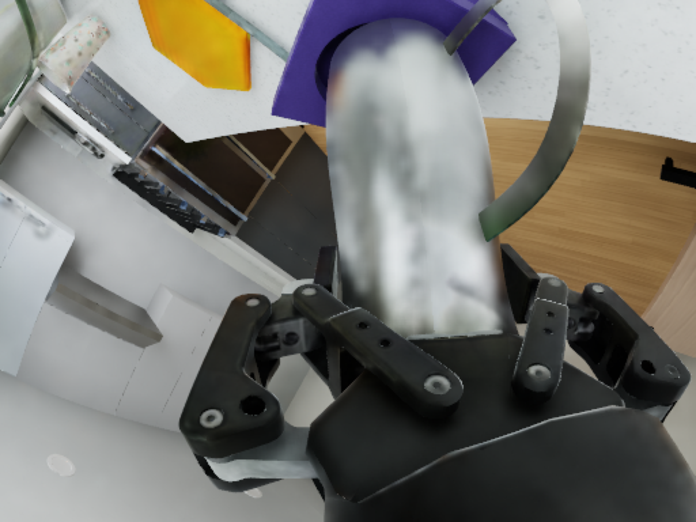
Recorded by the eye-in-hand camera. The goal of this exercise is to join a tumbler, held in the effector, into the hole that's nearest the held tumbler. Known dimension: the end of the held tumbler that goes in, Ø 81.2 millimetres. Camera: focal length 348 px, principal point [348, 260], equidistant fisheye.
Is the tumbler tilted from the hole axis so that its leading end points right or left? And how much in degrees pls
0.1° left

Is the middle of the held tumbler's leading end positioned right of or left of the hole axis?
Right

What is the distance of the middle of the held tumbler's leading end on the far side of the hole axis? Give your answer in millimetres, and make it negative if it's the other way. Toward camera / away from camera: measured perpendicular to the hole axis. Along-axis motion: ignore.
-6.7

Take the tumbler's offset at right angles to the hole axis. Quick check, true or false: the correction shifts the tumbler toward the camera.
False

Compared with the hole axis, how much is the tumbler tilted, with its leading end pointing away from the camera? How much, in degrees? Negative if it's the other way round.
-1.1
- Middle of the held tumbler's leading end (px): [394, 69]
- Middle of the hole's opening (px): [381, 77]
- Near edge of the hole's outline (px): [371, 22]
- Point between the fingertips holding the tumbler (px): [413, 255]
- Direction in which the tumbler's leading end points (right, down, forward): [-0.02, -0.94, 0.35]
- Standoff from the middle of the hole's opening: 1.9 mm
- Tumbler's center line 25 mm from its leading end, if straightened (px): [399, 95]
